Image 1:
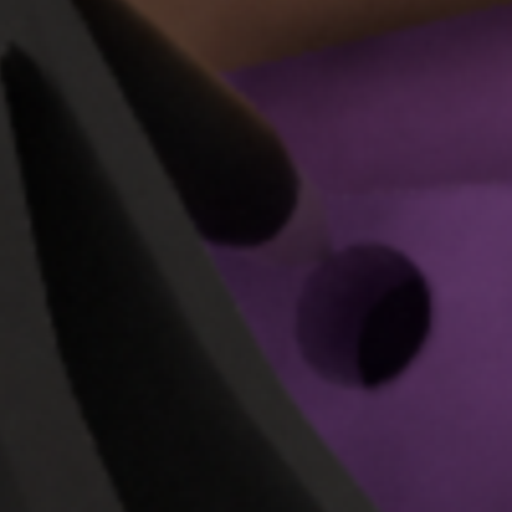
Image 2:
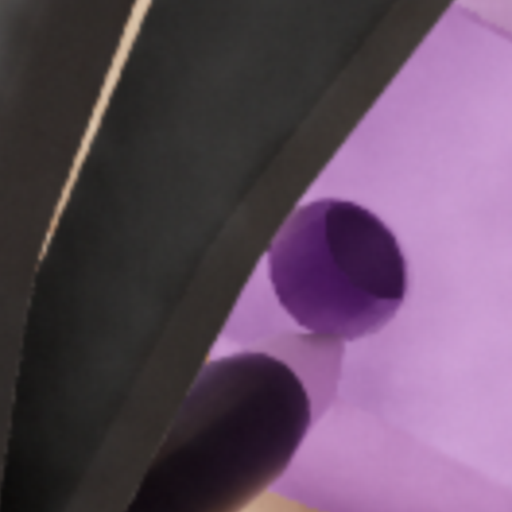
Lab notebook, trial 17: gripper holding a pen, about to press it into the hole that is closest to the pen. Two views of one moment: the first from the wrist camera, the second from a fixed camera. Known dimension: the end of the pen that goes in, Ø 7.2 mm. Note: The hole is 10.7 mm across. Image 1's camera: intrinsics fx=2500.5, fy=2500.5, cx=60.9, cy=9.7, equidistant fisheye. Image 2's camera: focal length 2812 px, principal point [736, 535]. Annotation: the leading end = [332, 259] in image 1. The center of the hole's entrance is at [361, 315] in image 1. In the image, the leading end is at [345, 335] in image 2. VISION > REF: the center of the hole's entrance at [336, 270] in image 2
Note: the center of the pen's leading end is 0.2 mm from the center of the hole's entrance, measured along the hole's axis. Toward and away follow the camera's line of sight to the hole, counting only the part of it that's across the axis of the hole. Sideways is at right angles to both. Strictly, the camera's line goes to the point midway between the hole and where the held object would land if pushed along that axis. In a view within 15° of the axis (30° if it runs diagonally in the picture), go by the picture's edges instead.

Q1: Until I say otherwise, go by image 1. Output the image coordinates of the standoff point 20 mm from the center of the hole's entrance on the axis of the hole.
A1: [238, 251]
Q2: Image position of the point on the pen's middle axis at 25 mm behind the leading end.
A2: [181, 144]
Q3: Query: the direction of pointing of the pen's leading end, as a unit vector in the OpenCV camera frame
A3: [0.48, 0.38, 0.79]
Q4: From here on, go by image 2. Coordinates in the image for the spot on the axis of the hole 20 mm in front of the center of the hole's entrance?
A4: [228, 344]
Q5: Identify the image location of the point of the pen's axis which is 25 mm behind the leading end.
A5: [193, 456]
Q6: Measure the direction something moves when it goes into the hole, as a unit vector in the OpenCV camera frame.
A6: [0.23, -0.34, 0.91]
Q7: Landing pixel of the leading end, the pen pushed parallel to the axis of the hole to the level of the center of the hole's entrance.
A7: [346, 334]
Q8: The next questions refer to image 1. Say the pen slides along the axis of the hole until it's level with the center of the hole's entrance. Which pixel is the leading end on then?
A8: [333, 260]
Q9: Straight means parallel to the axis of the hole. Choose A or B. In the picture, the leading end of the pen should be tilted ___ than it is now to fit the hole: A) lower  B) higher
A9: B
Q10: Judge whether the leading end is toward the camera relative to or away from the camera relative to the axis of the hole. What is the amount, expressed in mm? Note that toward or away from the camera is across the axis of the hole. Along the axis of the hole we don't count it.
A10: away, 4.2 mm
